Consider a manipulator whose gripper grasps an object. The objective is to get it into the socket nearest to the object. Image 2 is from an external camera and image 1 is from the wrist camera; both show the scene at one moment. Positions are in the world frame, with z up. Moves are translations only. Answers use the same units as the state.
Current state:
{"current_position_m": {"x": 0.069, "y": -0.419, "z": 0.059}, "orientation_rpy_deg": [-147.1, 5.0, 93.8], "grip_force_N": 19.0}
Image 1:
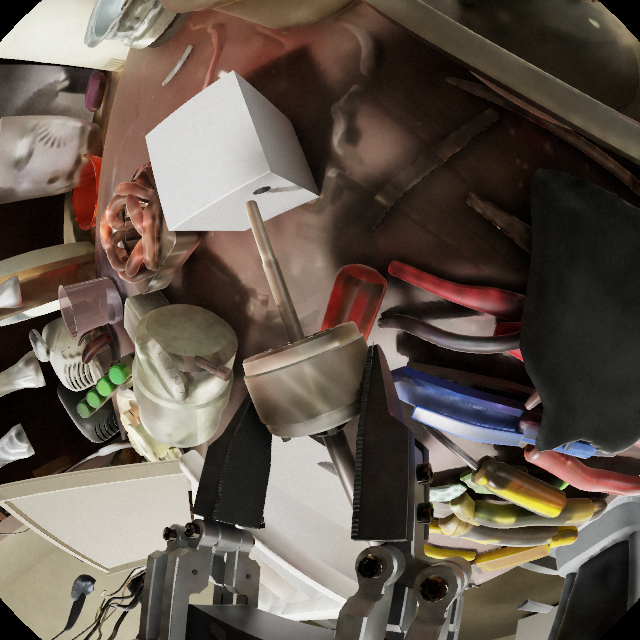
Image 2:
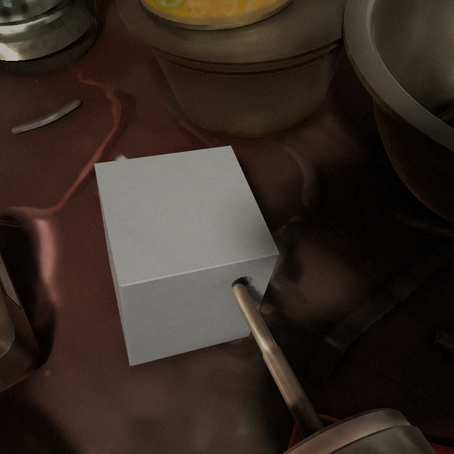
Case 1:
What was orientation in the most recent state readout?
[-147.1, 5.0, 93.8]
